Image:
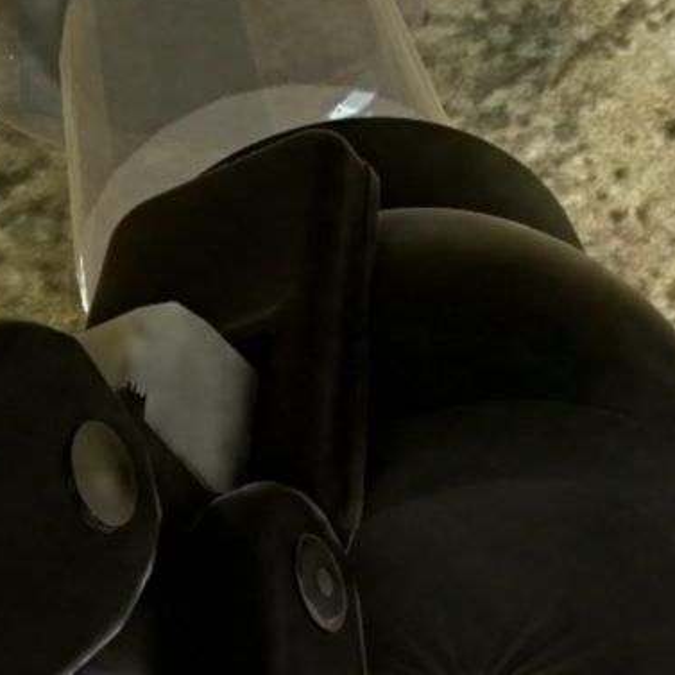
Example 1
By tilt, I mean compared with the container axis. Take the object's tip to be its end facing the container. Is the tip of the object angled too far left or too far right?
Too far left
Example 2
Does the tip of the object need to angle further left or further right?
Further right
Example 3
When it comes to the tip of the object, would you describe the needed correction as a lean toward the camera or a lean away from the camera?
Toward
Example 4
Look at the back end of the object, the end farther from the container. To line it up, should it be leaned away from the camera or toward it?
Away
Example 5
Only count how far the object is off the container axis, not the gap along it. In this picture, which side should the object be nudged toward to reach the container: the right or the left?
It should be nudged toward the left.
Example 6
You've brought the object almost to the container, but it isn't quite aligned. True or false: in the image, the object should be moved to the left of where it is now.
True
